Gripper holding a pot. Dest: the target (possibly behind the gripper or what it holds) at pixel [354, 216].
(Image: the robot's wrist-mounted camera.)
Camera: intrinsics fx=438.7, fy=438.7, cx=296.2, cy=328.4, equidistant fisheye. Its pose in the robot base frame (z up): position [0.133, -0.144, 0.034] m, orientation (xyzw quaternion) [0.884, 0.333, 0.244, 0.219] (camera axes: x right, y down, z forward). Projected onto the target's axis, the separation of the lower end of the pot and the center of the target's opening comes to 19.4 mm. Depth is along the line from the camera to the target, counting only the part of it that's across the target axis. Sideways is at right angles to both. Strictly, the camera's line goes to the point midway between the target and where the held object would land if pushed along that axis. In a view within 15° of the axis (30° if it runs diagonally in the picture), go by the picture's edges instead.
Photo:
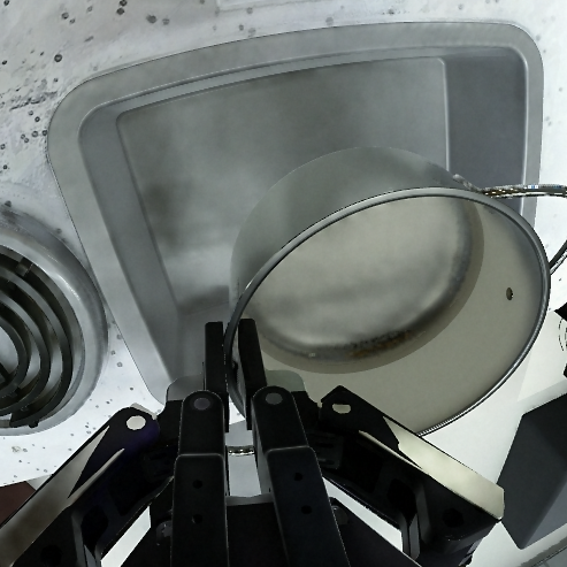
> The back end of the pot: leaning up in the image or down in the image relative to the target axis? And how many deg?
Down, 9°

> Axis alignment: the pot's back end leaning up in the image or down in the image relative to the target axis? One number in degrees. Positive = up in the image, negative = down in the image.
-9

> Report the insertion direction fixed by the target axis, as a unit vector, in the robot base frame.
[0.00, 0.00, -1.00]

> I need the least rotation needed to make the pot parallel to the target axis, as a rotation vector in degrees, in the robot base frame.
[-9, 0, 0]

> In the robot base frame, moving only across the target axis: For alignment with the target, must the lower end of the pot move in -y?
No
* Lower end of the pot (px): (356, 261)
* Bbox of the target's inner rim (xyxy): [71, 47, 527, 398]
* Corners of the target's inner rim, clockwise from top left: (71, 118), (527, 47), (512, 291), (179, 398)
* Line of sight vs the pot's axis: 37°
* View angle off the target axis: 31°
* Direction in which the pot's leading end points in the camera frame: [-0.17, -0.65, 0.74]
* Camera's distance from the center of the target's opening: 21.9 cm
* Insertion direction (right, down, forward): [-0.28, -0.55, 0.79]
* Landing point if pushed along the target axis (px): (341, 245)
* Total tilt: 9°
